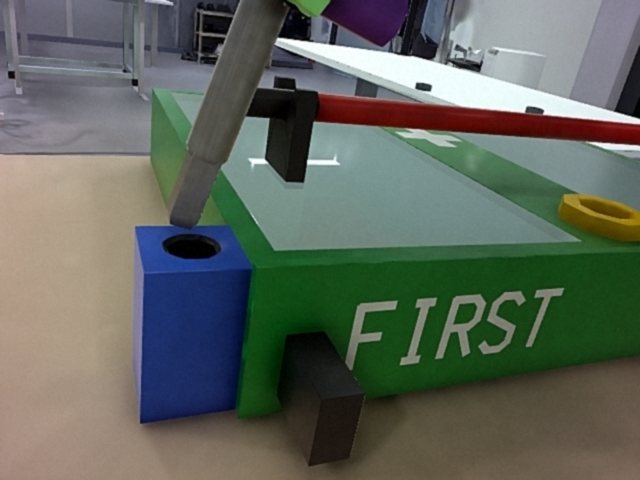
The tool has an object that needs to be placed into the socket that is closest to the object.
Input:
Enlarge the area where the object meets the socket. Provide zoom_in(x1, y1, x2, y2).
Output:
zoom_in(70, 100, 270, 300)
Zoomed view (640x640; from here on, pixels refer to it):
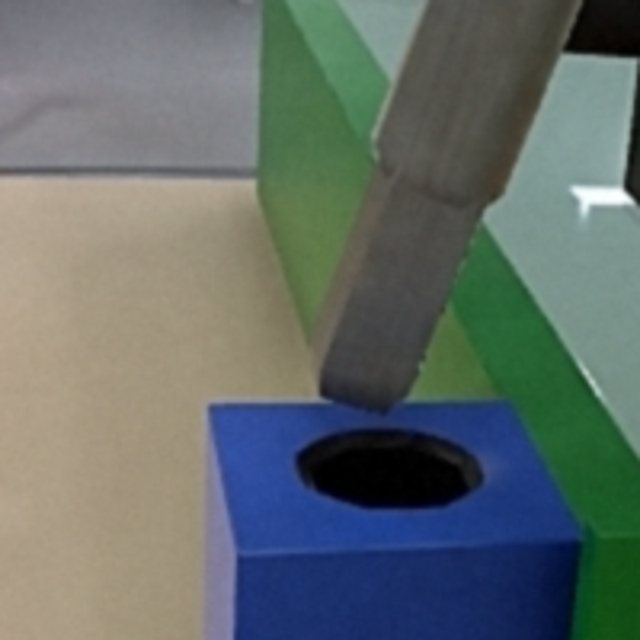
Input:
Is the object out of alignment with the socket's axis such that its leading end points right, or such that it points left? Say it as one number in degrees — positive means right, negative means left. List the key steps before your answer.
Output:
Leading end at (348, 394)
30 mm back along its center line: (472, 78)
If it were straight, that would be at (366, 54)
The difference has a component of 107.7 px right
At about 12.55 px/mm, that's 107.7 / 12.55 = 8.6 mm
Its top leans asin(8.6 / 30) = 17° that way, so its leading end points left
Final answer: -17
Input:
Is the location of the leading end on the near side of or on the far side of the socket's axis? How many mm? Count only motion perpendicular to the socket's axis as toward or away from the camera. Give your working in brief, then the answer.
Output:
Leading end at (348, 394), socket at (390, 467)
Gap along the axis ≈ 4.2 mm
Pushed straight in, it lands at (345, 437)
Its miss has a component of 27.6 px to the far side
Scale that way ≈ 4.93 px/mm
Offset = 27.6 / 4.93 = 5.6 mm
Final answer: 5.6 mm to the far side
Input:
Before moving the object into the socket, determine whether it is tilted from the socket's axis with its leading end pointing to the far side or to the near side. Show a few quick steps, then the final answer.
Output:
If it were straight, the object would be seen about 66° from end-on
It's seen about 70° from end-on
Its top leans 70 - 66 = 4° to the far side, so its leading end points to the near side
Final answer: Near side
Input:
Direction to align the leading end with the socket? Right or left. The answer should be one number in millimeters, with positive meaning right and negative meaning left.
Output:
4.0
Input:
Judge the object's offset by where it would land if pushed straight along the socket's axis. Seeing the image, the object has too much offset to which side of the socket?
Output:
The left
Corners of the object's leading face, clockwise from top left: (304, 367), (379, 388), (392, 420), (314, 400)
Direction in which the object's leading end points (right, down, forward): [-0.42, 0.87, 0.27]
